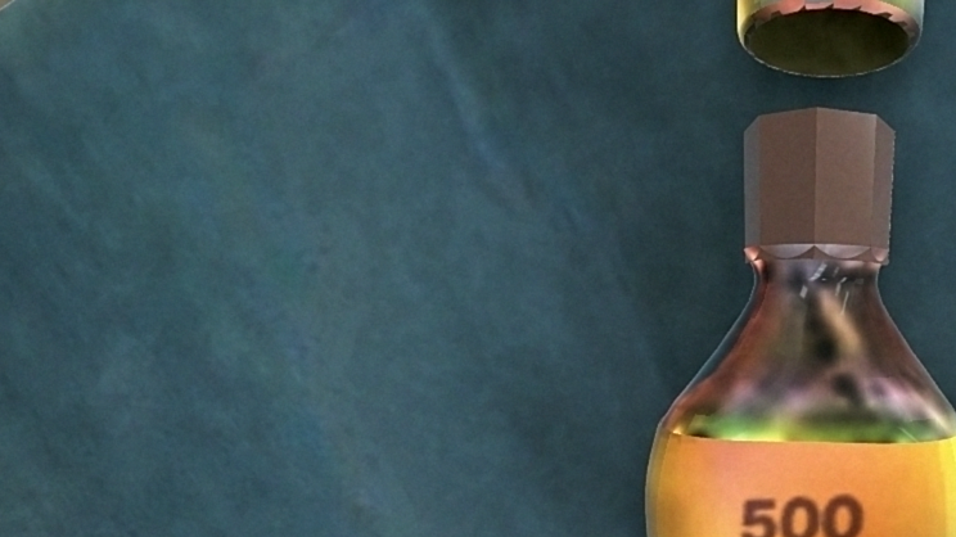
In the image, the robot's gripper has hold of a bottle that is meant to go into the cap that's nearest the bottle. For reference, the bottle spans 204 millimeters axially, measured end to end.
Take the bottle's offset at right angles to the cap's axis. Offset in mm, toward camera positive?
3.3 mm

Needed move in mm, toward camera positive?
-3.3 mm

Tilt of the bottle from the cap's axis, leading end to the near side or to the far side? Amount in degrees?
0 degrees

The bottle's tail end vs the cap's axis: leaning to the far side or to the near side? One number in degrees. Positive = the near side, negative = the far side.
0

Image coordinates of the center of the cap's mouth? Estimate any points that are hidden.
(828, 46)

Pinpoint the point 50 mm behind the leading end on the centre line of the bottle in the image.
(813, 401)

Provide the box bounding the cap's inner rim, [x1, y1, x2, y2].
[749, 7, 909, 75]

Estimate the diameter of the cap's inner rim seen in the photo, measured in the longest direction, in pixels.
160 px

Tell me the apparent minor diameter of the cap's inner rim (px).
68 px

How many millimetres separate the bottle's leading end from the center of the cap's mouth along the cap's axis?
14.7 mm

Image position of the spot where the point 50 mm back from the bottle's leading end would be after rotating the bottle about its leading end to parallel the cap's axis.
(812, 401)

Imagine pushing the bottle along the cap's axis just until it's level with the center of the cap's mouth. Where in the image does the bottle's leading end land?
(821, 38)
